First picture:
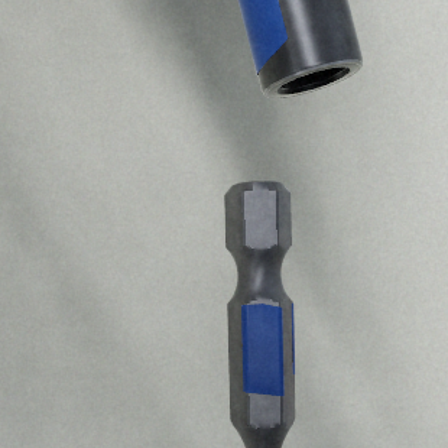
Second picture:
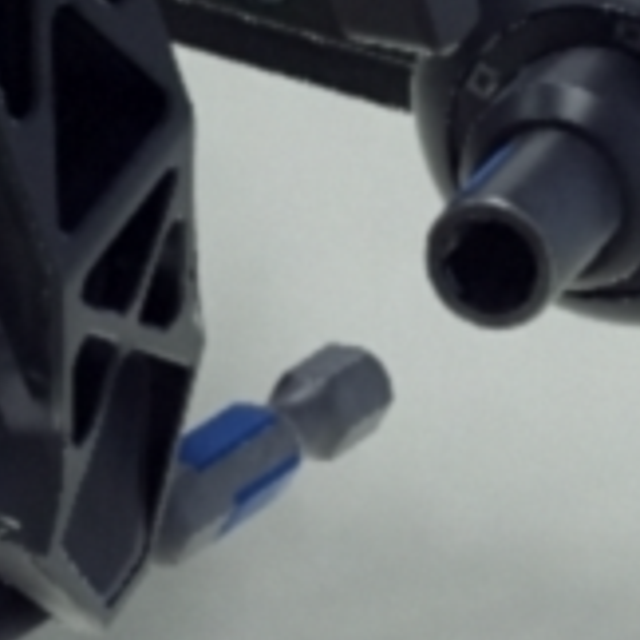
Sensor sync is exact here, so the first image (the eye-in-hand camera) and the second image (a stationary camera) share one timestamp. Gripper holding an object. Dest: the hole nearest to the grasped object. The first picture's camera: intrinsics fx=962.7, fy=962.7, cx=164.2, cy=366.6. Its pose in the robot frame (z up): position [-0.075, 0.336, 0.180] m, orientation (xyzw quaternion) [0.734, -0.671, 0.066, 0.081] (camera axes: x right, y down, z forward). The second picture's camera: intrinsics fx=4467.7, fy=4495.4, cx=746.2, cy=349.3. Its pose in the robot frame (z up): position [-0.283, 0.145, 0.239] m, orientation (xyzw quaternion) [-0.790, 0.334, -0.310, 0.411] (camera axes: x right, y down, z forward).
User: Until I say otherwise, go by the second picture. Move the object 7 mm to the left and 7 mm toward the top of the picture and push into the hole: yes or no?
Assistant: No. That move goes the wrong way. Tilt the object's back end 13° to the right, pivoting on its leading end. Move the object 7 mm to the right and 7 mm toward the top of the picture. Then slide it straight in.
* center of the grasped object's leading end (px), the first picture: (257, 183)
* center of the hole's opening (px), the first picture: (313, 81)
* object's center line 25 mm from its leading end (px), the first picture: (262, 415)
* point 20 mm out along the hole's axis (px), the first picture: (362, 276)
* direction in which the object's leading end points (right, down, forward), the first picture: [-0.03, -1.00, -0.08]
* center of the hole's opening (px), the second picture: (489, 266)
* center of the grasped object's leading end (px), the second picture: (360, 381)
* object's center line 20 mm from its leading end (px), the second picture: (197, 489)
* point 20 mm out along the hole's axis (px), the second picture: (392, 370)
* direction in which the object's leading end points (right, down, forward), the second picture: [0.48, -0.36, 0.80]
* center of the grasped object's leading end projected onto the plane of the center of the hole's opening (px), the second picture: (397, 342)
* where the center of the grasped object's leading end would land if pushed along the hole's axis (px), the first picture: (239, 114)
